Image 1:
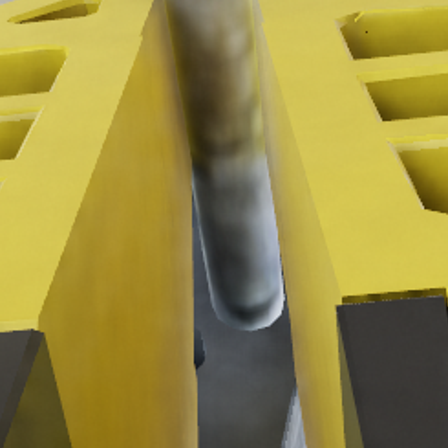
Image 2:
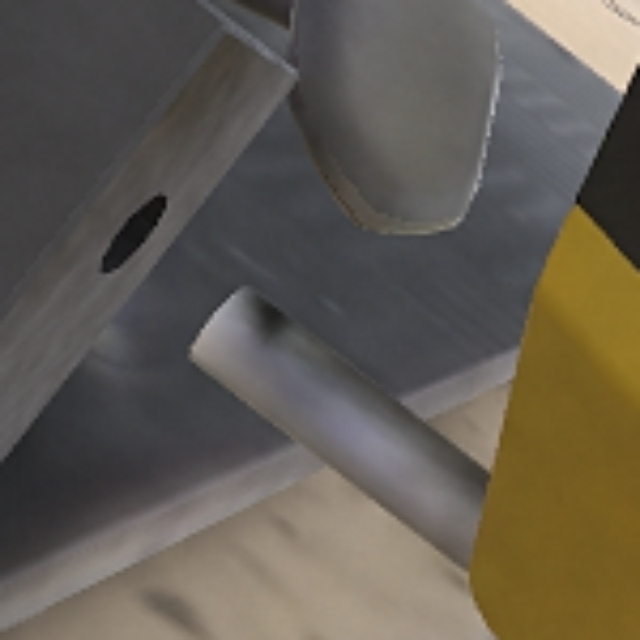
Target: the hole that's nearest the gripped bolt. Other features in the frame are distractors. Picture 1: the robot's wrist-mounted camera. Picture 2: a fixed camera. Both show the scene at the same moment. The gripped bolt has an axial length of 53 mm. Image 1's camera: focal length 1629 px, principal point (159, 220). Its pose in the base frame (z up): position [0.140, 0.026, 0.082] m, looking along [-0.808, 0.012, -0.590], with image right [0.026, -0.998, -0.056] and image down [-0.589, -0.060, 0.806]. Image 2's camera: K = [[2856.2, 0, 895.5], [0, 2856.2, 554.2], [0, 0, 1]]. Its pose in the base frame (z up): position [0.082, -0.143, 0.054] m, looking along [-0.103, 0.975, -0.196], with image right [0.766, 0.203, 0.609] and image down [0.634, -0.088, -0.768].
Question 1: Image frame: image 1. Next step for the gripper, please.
Move the gripped bolt 7.4 mm left and 2.4 mm away from the camera. Then push it straight in.
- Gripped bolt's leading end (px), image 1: (247, 301)
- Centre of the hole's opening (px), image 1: (169, 349)
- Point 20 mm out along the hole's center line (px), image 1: (145, 218)
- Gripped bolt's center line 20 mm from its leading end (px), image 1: (228, 155)
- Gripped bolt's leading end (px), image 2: (220, 322)
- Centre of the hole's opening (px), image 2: (133, 234)
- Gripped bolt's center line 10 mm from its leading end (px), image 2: (350, 423)
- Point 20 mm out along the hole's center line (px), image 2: (382, 428)
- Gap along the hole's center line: 9.4 mm
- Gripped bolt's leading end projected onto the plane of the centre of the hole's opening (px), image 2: (98, 227)
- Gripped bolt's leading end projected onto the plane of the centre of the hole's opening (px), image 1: (254, 359)
